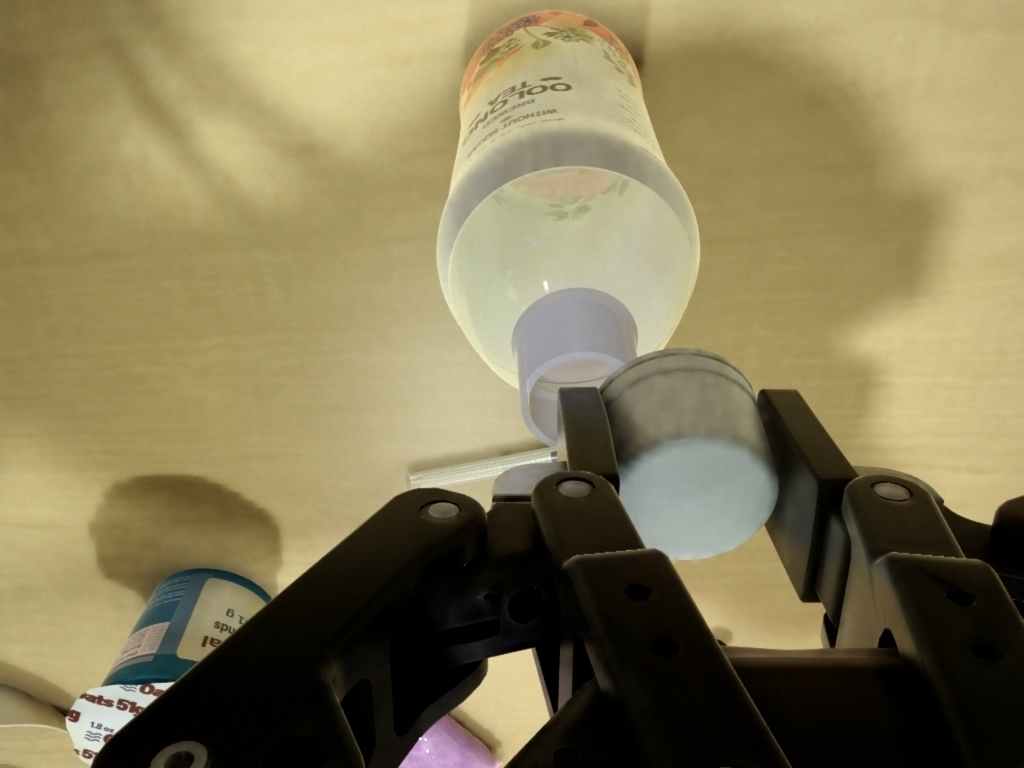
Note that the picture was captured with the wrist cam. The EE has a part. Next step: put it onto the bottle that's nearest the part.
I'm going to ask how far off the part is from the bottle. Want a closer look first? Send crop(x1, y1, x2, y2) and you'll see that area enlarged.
crop(430, 120, 990, 680)
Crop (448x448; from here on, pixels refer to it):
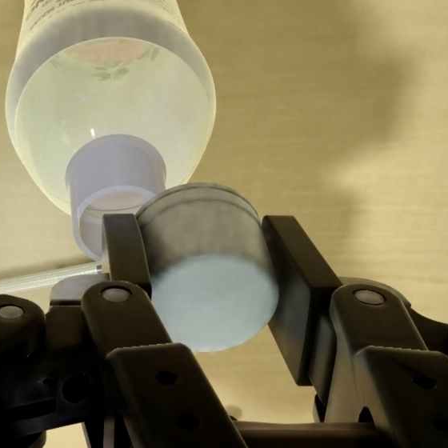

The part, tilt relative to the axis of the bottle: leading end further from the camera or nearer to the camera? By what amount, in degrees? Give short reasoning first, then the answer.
Leading end at (192, 235)
20 mm back along its center line: (205, 292)
If it were straight, that would be at (206, 291)
The difference has a component of 0.8 px further from the camera
At about 3.48 px/mm, that's 0.8 / 3.48 = 0.2 mm
Its back end leans asin(0.2 / 20) = 1° that way, so its leading end points nearer to the camera
Final answer: 1° nearer
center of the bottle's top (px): (122, 227)
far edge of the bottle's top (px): (130, 266)
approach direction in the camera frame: [0.00, -0.57, 0.82]
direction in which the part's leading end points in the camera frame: [0.01, -0.58, 0.82]
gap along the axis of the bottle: 6.5 mm
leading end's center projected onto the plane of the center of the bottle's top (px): (188, 219)
